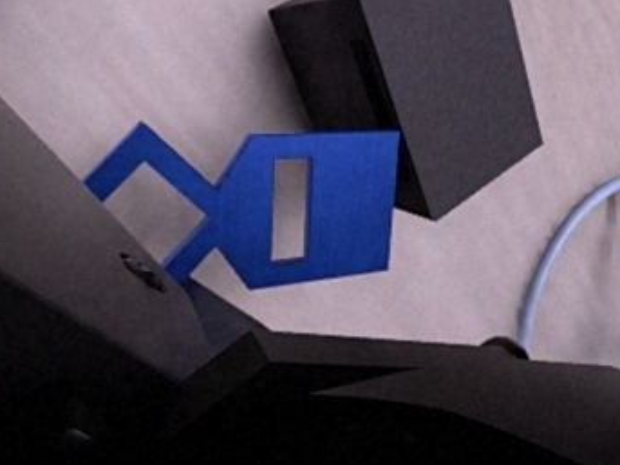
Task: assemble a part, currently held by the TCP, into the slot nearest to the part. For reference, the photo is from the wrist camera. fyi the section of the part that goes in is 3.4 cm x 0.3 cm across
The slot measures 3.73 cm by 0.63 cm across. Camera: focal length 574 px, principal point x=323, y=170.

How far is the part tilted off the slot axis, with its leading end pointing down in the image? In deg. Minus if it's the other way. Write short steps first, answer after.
Leading end at x=391, y=201
50 mm back along its center line: x=174, y=219
If it were straight, that would be at x=206, y=326
The difference has a component of 107.0 px up in the image
At about 5.02 px/mm, that's 107.0 / 5.02 = 21.3 mm
Its back end leans asin(21.3 / 50) = 25° that way, so its leading end points down in the image
So: 25
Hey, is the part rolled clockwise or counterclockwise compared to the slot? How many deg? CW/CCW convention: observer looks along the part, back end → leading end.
clockwise, 3°
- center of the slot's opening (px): x=380, y=113
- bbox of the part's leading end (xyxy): [383, 129, 400, 270]
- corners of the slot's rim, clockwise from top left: x=348, y=40, x=363, y=39, x=411, y=181, x=395, y=177
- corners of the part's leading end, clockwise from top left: x=393, y=129, x=400, y=131, x=389, y=270, x=383, y=266
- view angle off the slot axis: 59°
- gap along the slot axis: 9.8 mm
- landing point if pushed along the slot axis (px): x=421, y=180
